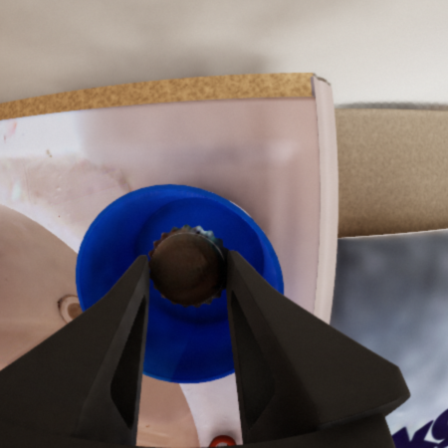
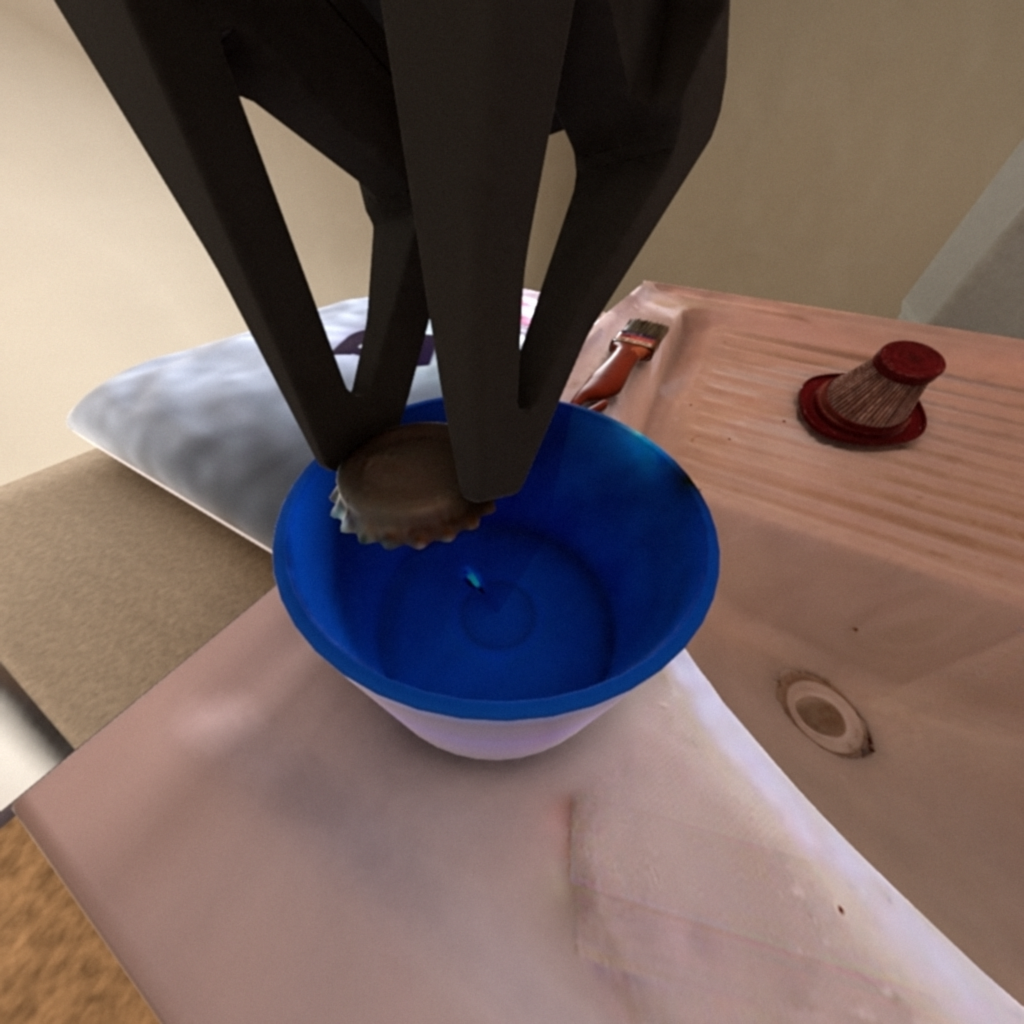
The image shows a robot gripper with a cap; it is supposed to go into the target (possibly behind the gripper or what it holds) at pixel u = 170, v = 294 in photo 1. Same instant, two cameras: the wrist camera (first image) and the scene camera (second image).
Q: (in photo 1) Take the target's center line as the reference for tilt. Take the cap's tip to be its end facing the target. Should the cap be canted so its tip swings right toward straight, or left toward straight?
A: Right

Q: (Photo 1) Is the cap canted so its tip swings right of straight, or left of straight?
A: Left

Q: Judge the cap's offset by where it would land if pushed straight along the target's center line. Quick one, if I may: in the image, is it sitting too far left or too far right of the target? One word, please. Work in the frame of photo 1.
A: right

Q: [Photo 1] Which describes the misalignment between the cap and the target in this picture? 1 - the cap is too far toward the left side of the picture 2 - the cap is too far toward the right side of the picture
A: 2

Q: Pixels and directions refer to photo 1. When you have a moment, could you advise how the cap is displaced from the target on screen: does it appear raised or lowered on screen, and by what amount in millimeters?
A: Raised, 15 mm
